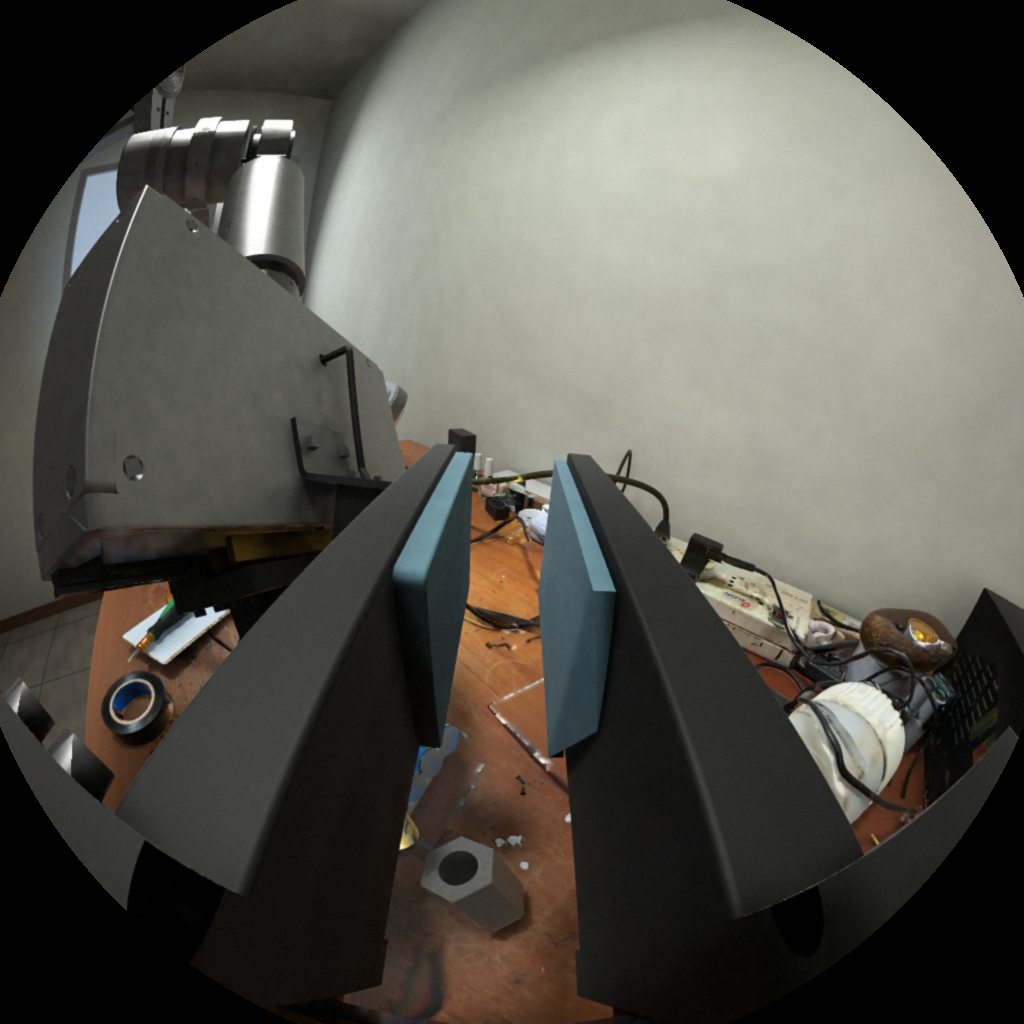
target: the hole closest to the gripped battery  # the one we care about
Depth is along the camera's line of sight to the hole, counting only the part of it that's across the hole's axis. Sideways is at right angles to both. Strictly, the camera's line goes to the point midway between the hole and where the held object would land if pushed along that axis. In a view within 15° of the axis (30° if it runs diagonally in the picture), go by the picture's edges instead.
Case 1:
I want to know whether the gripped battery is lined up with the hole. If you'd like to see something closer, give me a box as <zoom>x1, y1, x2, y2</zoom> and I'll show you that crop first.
<zoom>360, 790, 520, 950</zoom>
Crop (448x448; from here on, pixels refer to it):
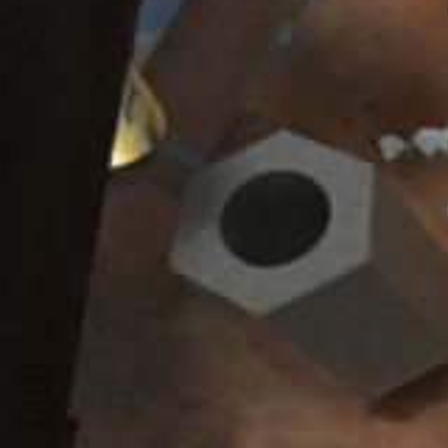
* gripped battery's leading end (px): (119, 135)
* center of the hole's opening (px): (271, 218)
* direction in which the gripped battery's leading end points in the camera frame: [0.31, 0.95, -0.03]
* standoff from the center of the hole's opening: 2.82 cm
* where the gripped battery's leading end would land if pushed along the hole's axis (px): (205, 224)
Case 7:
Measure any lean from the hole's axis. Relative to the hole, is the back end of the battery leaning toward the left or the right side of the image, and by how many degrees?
Toward the right side, 7 degrees
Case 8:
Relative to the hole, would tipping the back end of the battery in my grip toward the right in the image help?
No
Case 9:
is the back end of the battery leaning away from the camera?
yes
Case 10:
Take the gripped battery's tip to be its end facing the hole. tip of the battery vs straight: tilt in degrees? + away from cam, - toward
-8°
